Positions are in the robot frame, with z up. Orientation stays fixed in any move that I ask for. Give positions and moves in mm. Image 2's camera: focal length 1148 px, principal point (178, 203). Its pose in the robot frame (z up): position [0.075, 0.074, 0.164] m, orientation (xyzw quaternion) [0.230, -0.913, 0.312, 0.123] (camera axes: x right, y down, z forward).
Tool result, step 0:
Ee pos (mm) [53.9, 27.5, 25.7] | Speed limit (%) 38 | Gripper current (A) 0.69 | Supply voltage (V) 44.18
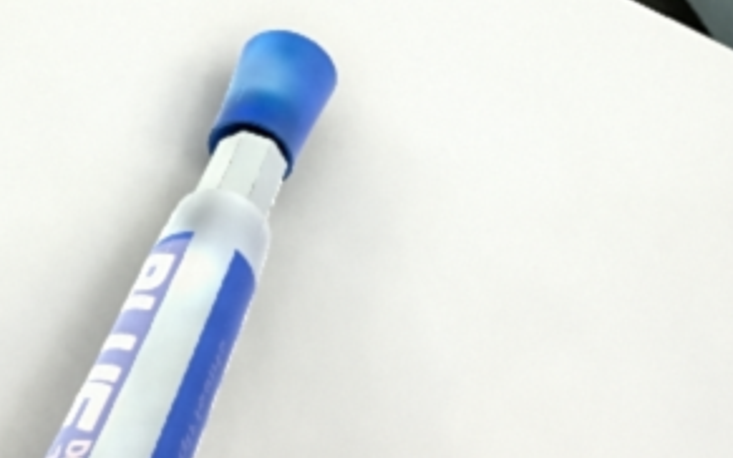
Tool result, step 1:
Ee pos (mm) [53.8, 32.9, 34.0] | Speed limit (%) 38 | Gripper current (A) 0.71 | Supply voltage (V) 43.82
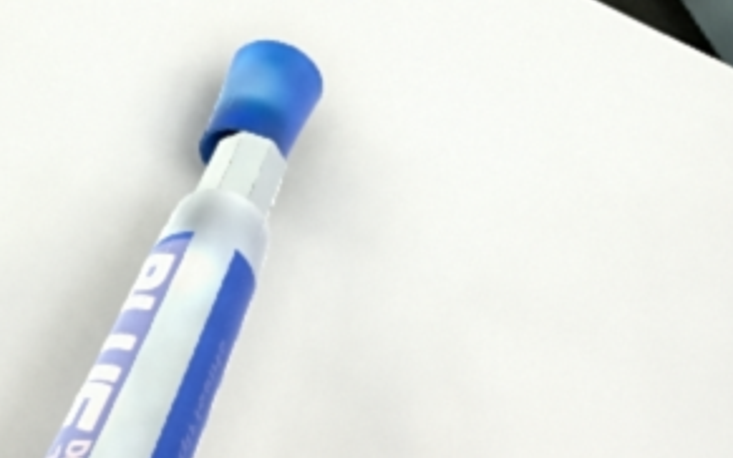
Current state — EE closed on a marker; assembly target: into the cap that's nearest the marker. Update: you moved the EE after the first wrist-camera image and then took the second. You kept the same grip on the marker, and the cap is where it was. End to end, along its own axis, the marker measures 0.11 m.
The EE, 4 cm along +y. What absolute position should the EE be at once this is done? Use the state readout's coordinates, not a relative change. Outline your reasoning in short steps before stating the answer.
Now at [53.8, 32.9, 34.0]
Move by [0.0, 40.0, 0.0]
x: 53.8 + 0.0 = 53.8
y: 32.9 + 40.0 = 72.9
z: 34.0 + 0.0 = 34.0
=> [53.8, 72.9, 34.0]
